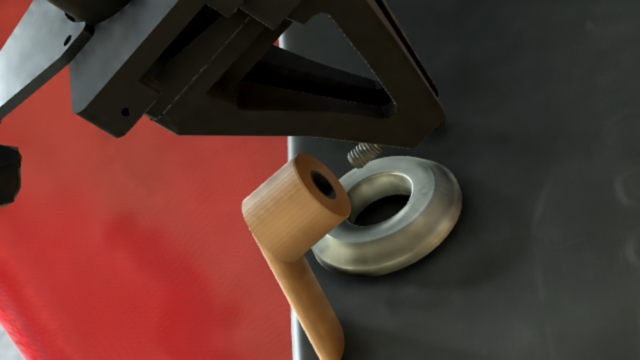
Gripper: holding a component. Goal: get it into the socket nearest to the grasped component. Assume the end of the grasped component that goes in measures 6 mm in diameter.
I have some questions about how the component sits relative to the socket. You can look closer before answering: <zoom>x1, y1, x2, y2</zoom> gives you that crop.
<zoom>290, 110, 400, 220</zoom>
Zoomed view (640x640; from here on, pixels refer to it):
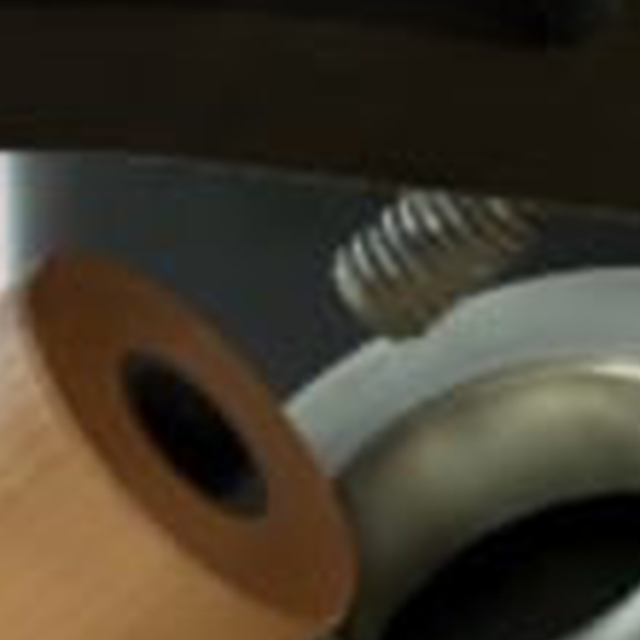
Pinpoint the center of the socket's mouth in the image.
(193, 435)
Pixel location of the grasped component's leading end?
(367, 304)
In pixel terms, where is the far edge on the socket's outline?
(219, 413)
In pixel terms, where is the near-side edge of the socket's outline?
(168, 457)
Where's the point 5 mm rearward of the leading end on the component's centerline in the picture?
(442, 240)
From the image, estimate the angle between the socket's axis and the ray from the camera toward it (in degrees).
68 degrees
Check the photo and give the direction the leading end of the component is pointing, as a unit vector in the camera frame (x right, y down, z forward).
[-0.72, 0.62, 0.30]
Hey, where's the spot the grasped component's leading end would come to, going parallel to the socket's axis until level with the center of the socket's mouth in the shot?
(247, 406)
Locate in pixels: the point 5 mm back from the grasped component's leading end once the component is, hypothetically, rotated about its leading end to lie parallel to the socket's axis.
(440, 242)
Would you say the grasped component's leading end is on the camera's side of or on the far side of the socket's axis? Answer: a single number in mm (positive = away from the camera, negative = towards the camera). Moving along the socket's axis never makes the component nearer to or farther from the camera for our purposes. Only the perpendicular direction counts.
+7.7
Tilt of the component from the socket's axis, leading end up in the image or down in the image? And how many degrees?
0 degrees
